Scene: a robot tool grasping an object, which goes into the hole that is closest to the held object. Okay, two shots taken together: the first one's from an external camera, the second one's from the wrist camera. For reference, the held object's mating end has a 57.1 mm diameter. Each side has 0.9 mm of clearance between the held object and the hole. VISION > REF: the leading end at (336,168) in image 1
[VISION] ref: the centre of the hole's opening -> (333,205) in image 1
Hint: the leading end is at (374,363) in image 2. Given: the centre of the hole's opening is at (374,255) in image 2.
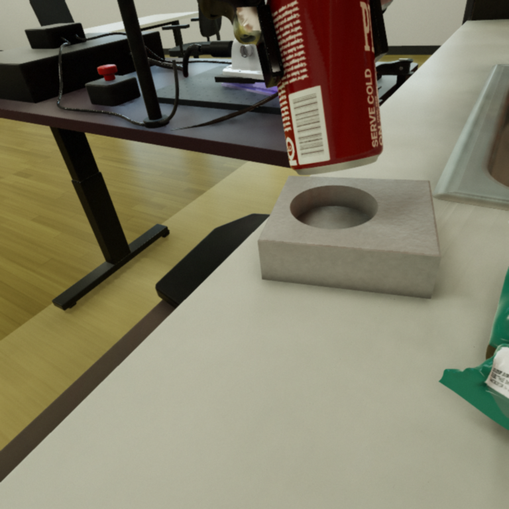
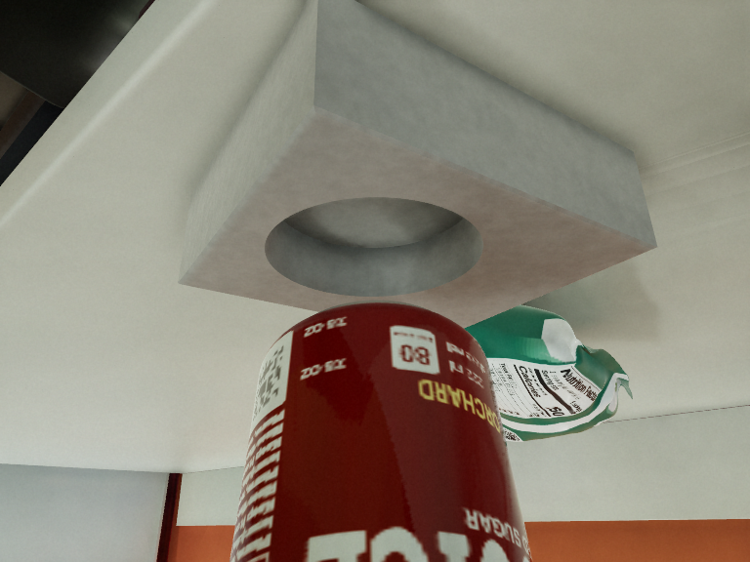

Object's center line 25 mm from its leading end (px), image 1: (331,126)
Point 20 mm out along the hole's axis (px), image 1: (333,178)
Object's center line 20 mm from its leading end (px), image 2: (376,432)
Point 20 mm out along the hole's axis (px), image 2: (375,325)
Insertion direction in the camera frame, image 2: [-0.01, -0.91, 0.40]
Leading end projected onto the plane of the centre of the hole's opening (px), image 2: (372,262)
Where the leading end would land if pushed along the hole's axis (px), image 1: (335,208)
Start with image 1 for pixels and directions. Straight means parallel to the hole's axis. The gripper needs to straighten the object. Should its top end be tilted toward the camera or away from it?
toward
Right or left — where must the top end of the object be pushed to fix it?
It must be pushed to the right.
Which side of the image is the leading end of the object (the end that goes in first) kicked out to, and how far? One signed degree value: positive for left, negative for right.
-9°
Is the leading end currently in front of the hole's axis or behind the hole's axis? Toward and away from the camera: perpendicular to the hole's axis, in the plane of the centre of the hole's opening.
In front
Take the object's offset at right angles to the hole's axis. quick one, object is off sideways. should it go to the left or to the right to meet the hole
to the left
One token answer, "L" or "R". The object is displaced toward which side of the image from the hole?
R
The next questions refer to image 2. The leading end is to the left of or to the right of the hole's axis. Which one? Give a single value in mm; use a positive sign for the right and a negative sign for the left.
-0.4
